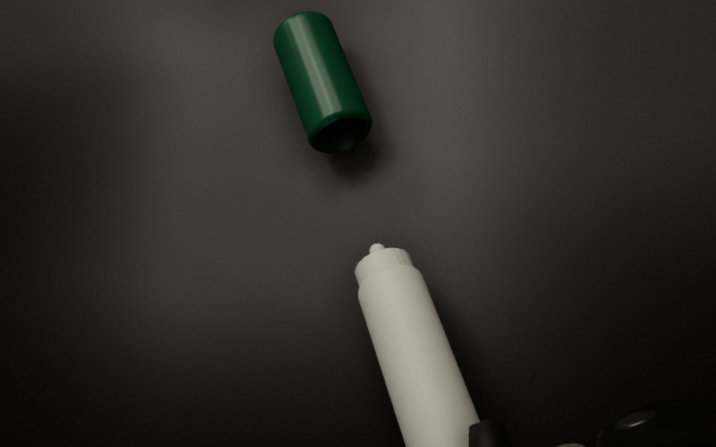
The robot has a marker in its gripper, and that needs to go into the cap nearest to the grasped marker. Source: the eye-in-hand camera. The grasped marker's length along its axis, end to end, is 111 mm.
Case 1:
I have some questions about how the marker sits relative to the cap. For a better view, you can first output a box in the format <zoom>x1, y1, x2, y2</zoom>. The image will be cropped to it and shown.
<zoom>140, 20, 550, 430</zoom>
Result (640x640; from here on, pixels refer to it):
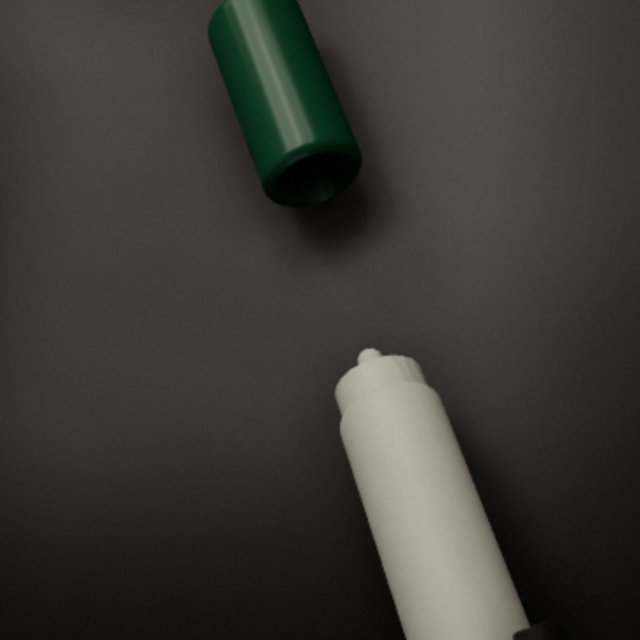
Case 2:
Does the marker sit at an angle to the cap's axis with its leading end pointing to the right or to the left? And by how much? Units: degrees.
right, 1 degree
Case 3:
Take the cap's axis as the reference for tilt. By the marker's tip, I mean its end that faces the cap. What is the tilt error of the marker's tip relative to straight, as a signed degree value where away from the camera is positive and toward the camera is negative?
+12°
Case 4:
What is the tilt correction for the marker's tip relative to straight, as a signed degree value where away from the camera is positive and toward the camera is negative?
-12°
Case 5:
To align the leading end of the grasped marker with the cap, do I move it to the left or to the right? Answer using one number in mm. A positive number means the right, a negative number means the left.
2.4
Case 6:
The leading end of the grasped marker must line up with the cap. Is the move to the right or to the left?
right
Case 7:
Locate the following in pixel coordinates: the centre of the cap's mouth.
[315, 179]
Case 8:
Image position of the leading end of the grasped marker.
[366, 351]
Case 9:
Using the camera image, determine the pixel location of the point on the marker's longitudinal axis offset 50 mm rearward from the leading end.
[465, 626]
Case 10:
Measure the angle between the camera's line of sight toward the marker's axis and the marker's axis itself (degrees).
55 degrees
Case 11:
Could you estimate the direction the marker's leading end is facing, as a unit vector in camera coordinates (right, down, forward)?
[-0.26, -0.76, 0.60]
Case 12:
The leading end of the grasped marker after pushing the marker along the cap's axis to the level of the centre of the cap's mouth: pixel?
[302, 183]
